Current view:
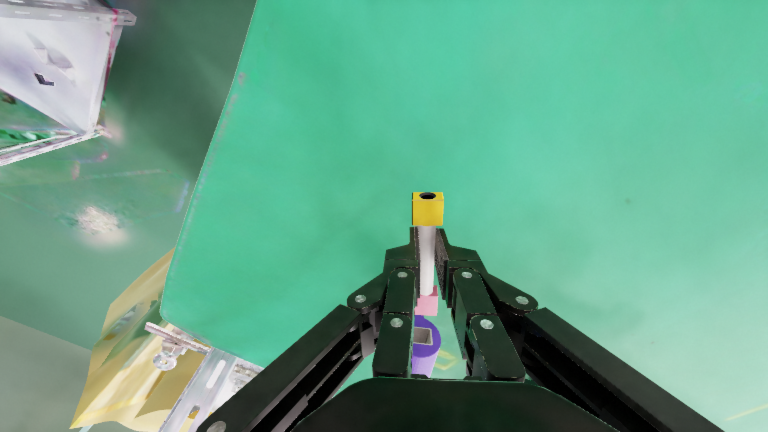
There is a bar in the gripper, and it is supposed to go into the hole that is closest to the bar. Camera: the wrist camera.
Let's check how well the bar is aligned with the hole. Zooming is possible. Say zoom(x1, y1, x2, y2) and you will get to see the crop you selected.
zoom(360, 230, 500, 370)
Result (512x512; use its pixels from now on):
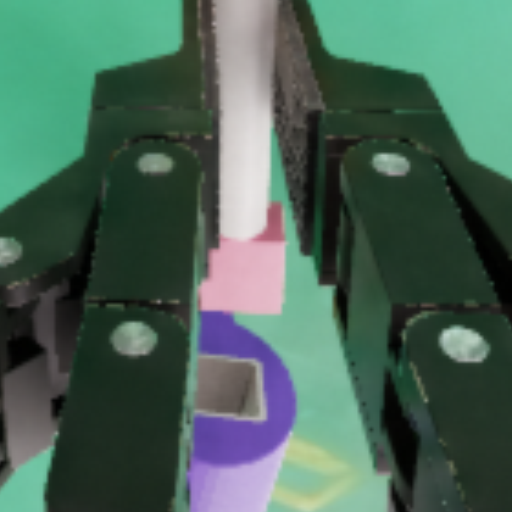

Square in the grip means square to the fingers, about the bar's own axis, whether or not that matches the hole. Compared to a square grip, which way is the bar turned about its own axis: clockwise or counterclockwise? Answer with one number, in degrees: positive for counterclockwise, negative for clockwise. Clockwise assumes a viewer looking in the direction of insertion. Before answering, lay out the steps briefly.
Across its leading end, its midline runs from [190, 290] to [280, 294]
Square in the fingers, that would run from [190, 291] to [280, 292]
So it's rolled about 2° clockwise
So: -2

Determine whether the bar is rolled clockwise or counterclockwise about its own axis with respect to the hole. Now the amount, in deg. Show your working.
Across its leading end, its midline runs from [190, 290] to [280, 294]
Matched to the hole, that would run from [190, 291] to [279, 292]
So it's rolled about 3° clockwise
So: Clockwise, 3 deg

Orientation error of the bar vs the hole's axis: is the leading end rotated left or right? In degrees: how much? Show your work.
Leading end at [235, 292]
50 mm back along its center line: [241, 67]
If it were straight, that would be at [290, 73]
The difference has a component of 49.1 px left
At about 6.52 px/mm, that's 49.1 / 6.52 = 7.5 mm
Its back end leans asin(7.5 / 50) = 9° that way, so its leading end points right
So: Right, 9 deg

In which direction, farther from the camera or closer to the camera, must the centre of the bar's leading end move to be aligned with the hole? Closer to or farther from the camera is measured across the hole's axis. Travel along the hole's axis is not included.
Farther

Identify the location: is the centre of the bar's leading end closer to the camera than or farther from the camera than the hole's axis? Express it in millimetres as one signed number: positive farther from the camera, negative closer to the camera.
-2.3
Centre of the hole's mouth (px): [211, 384]
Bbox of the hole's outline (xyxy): [165, 352, 260, 418]
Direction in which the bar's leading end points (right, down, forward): [0.05, 0.87, 0.49]
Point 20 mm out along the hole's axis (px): [228, 316]
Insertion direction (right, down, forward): [-0.10, 0.85, 0.51]
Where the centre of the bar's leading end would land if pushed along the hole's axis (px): [209, 394]
